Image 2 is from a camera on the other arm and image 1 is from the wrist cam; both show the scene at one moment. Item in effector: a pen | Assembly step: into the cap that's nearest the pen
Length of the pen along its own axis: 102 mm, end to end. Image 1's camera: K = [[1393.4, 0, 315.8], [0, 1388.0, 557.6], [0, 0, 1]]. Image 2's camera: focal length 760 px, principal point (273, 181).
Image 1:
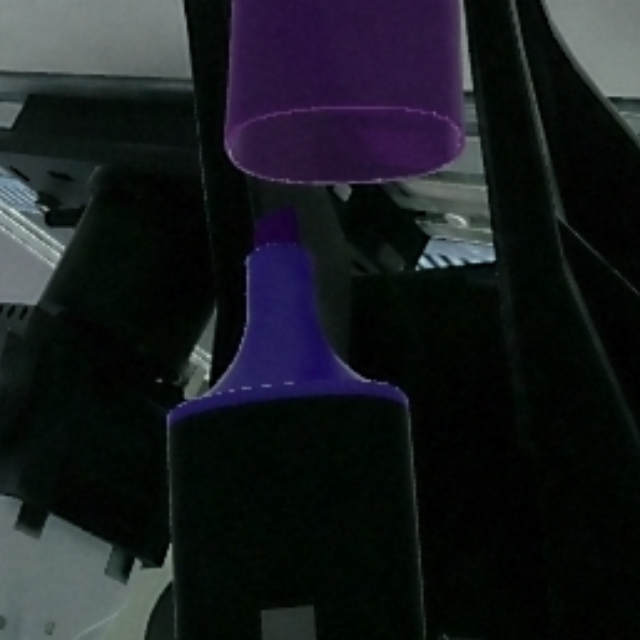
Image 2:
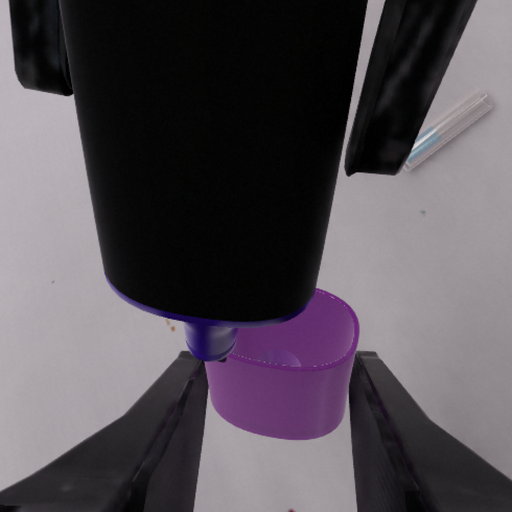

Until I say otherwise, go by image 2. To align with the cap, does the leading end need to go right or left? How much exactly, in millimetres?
Right, 11.0 mm
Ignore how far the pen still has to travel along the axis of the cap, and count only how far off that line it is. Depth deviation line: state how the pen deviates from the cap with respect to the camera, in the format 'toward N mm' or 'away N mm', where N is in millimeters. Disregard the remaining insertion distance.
toward 6.6 mm
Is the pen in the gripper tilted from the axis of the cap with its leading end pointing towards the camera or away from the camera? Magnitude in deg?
Away, 1 degree
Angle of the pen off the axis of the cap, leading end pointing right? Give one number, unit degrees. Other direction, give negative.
-4
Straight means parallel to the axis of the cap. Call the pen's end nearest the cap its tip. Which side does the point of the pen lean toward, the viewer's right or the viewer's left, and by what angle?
The viewer's left, 4°
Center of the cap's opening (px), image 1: (344, 147)
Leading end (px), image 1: (276, 208)
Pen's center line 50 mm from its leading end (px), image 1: (300, 616)
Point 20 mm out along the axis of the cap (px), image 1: (343, 310)
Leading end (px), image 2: (211, 357)
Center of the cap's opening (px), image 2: (277, 322)
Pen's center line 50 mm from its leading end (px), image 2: (213, 143)
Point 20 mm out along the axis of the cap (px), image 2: (277, 253)
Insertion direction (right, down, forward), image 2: [0.00, 0.64, 0.77]
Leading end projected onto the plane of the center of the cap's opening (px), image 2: (212, 364)
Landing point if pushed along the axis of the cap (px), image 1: (277, 192)
